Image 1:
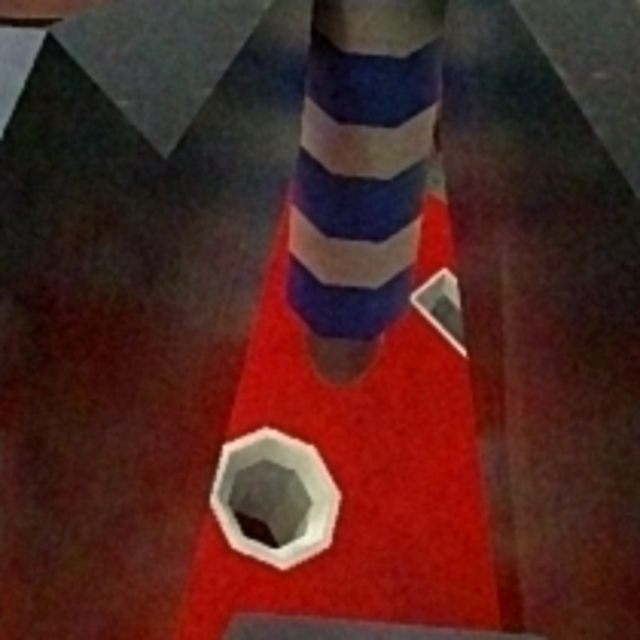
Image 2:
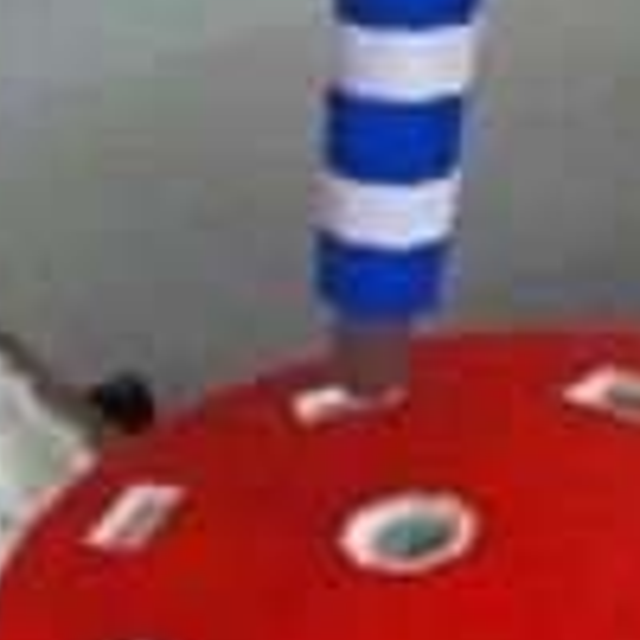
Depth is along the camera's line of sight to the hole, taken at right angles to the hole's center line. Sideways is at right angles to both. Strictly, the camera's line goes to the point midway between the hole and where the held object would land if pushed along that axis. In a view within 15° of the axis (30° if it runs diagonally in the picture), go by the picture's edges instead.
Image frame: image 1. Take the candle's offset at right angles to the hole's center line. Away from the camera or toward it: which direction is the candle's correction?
Toward the camera.

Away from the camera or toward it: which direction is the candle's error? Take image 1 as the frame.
Away from the camera.

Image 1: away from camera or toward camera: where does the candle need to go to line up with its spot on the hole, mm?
toward camera, 2.5 mm

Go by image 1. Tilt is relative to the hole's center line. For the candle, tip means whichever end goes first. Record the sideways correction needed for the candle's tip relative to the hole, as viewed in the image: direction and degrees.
Left, 15°

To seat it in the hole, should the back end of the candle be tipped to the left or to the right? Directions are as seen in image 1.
right
